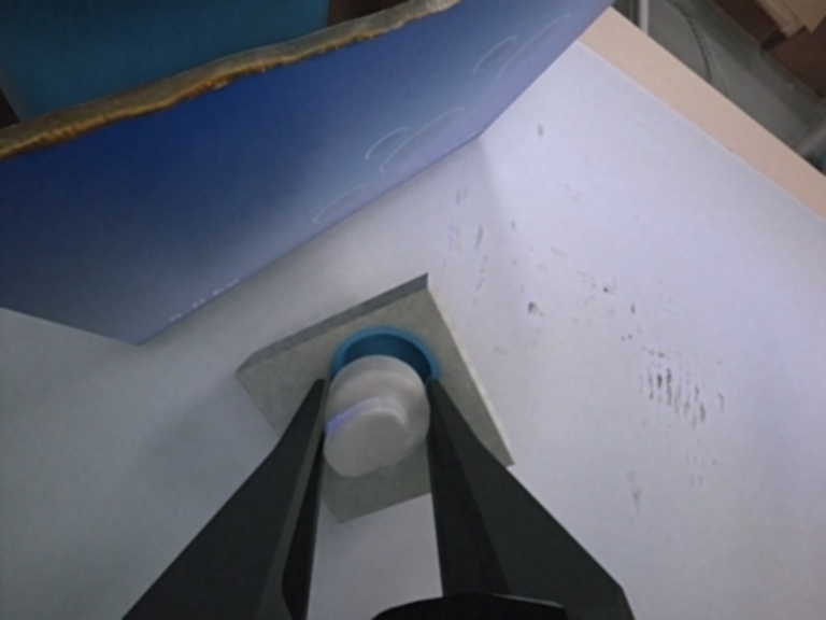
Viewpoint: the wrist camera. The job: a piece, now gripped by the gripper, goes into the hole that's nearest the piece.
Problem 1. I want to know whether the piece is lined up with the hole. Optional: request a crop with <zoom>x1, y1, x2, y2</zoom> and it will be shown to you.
<zoom>260, 270, 440, 450</zoom>
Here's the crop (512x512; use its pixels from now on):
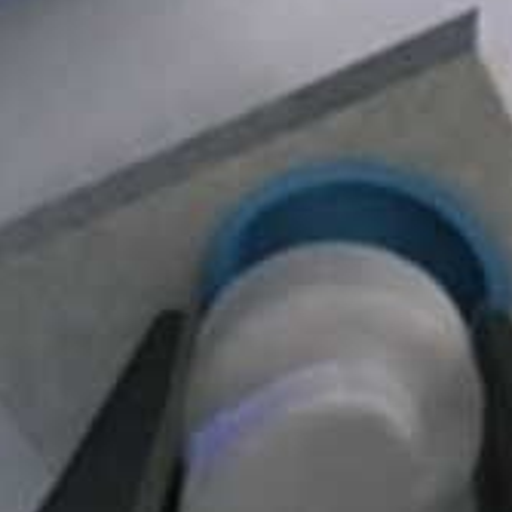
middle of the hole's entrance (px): (354, 306)
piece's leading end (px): (332, 372)
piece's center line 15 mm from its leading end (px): (335, 435)
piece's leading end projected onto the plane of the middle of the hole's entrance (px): (346, 318)
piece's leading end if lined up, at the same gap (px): (341, 359)

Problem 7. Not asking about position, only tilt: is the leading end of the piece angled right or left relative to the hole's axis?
left

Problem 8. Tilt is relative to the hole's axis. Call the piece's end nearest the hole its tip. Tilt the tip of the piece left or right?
Right

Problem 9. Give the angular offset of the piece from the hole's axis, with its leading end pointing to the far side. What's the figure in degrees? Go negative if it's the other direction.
8

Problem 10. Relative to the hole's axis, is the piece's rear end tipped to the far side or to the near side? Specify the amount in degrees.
8° to the near side

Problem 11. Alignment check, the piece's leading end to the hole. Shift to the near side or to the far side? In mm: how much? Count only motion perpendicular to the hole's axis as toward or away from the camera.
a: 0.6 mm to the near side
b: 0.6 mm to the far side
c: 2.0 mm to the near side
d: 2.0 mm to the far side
c

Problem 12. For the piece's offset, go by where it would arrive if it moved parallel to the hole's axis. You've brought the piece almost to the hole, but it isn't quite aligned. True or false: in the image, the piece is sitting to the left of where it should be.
True

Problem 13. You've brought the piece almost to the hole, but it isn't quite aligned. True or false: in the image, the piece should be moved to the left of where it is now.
False
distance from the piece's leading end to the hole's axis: 2.1 mm
